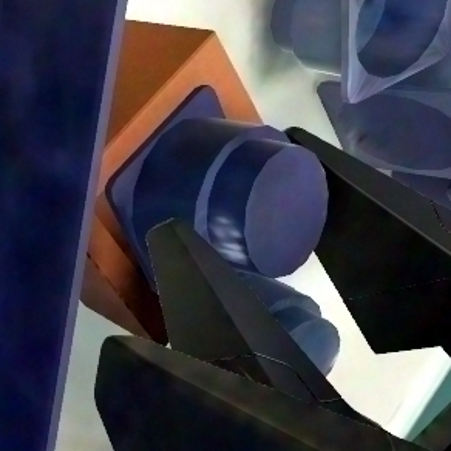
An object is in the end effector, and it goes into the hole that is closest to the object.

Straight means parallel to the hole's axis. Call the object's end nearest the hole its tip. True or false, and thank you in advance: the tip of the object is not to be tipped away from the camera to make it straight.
False
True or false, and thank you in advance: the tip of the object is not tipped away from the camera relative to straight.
True
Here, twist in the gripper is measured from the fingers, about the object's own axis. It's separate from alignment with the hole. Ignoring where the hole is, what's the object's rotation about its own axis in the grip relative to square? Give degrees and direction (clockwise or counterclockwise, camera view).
10.6° counterclockwise
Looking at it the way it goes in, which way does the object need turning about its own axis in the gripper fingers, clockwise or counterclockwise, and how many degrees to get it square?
10.6° clockwise
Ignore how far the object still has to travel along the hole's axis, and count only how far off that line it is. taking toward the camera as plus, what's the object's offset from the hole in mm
+7 mm
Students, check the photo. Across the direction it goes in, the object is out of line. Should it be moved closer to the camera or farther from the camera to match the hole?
Farther
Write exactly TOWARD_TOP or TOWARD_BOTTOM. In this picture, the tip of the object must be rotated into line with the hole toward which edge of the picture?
TOWARD_TOP
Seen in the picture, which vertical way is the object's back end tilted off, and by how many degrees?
Up, 7.5°
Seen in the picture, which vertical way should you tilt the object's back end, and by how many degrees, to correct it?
Down, 7.5°
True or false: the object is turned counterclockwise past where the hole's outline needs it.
False
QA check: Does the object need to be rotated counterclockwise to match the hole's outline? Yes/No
Yes
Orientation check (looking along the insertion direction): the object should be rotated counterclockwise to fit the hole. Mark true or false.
True
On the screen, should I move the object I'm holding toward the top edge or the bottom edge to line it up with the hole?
bottom
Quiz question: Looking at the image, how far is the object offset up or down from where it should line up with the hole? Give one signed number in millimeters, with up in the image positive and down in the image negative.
+2 mm
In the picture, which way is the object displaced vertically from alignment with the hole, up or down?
Up
